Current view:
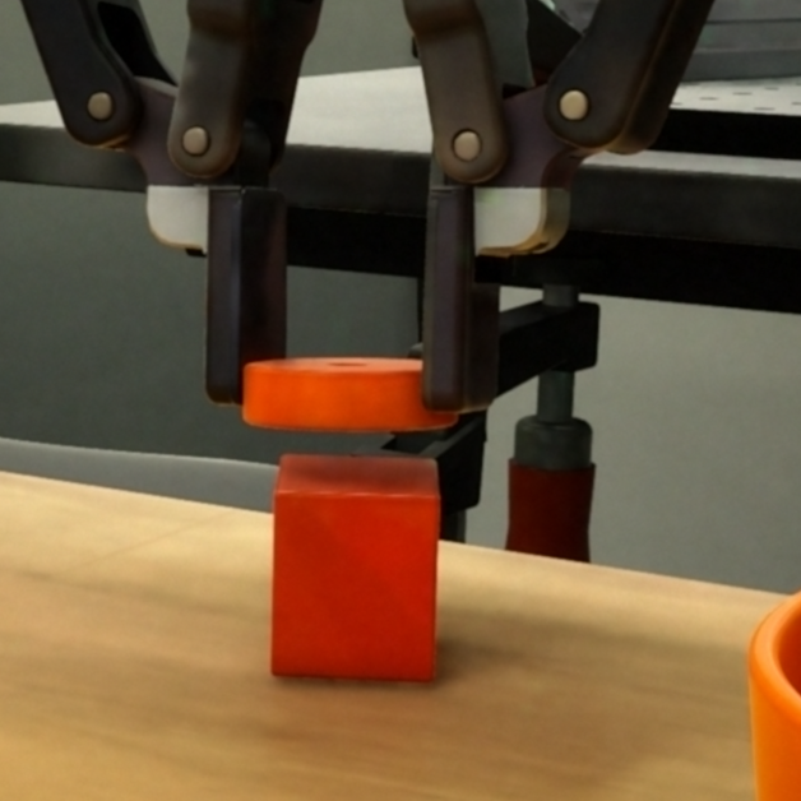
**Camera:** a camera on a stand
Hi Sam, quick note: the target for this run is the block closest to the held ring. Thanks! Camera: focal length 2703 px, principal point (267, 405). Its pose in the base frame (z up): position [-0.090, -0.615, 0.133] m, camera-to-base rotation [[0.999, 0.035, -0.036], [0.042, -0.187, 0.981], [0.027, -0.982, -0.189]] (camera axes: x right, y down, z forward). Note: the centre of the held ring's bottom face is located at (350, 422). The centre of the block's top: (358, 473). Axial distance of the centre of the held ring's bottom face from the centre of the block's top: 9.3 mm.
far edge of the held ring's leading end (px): (351, 413)
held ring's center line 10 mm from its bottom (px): (351, 364)
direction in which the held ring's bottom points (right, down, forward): [-0.01, 1.00, 0.08]
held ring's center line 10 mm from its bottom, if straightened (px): (352, 365)
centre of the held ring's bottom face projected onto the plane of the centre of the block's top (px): (348, 475)
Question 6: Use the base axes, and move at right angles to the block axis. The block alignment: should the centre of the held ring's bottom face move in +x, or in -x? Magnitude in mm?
2 mm +x
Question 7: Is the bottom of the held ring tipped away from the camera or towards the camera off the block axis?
towards
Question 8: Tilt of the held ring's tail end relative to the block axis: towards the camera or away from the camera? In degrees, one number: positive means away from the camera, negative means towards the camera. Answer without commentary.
+6
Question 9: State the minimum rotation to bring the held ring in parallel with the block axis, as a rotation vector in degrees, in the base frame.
[6, 1, 0]
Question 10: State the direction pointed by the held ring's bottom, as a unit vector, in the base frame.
[0.03, -0.11, -0.99]
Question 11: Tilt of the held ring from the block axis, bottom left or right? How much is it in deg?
1° right
